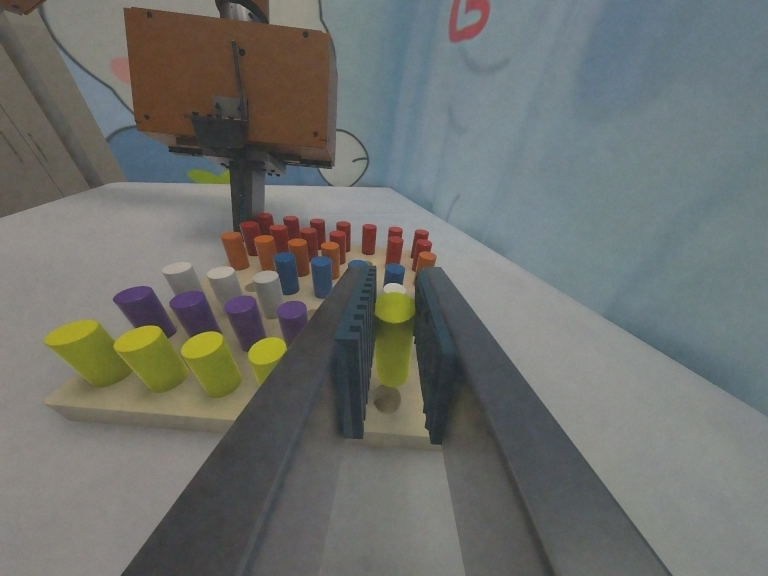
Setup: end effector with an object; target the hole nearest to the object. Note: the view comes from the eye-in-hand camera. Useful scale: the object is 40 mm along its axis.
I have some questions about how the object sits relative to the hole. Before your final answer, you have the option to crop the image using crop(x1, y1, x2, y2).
crop(320, 270, 490, 440)
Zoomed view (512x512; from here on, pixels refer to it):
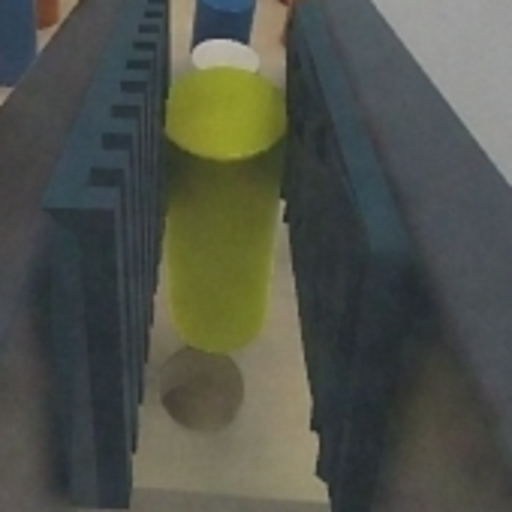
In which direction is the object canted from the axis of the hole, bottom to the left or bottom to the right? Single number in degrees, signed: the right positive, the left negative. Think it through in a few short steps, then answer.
Bottom at (218, 306)
30 mm back along its center line: (222, 171)
If it were straight, that would be at (247, 156)
The difference has a component of 21.5 px to the left
At about 8.48 px/mm, that's 21.5 / 8.48 = 2.5 mm
Its tail end leans asin(2.5 / 30) = 5° that way, so its bottom points to the right
So: 5
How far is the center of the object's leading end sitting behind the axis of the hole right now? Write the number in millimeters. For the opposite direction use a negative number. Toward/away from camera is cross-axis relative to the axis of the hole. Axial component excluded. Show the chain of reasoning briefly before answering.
Bottom at (218, 306), hole at (201, 385)
Gap along the axis ≈ 21.4 mm
Pushed straight in, it lands at (203, 384)
Its miss has a component of 1.1 px away from the viewer
Scale that way ≈ 5.91 px/mm
Offset = 1.1 / 5.91 = 0.2 mm
So: 0.2
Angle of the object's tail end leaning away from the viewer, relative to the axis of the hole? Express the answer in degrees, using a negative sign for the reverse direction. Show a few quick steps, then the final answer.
If it were straight, the object would be seen about 35° from end-on
It's seen about 30° from end-on
Its tail end leans 35 - 30 = 5° toward the viewer, so its bottom points away from the viewer
So: -5
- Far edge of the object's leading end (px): (225, 263)
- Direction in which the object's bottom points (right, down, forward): [0.01, 0.77, 0.64]
